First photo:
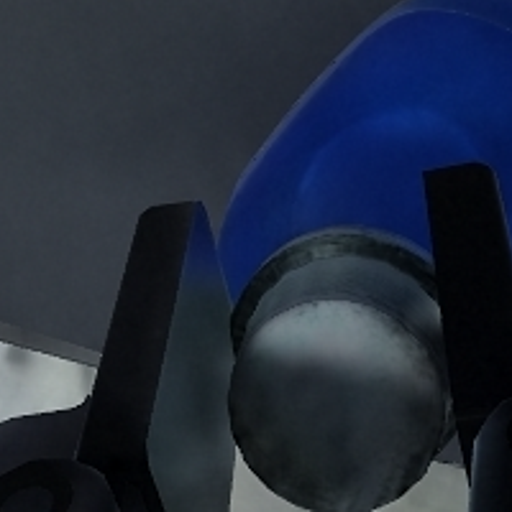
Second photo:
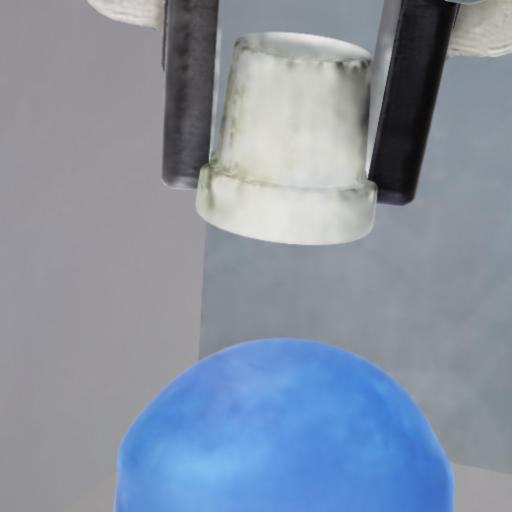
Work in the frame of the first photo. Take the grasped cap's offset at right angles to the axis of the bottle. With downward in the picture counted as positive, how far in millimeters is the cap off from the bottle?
+7.1 mm
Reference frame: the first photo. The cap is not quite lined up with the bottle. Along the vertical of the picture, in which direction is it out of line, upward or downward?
Downward
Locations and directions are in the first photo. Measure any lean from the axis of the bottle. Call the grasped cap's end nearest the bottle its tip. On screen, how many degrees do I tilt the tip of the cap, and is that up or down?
2°, down
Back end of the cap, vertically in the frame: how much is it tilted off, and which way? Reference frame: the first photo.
2°, down
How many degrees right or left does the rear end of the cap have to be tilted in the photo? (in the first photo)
3° left.
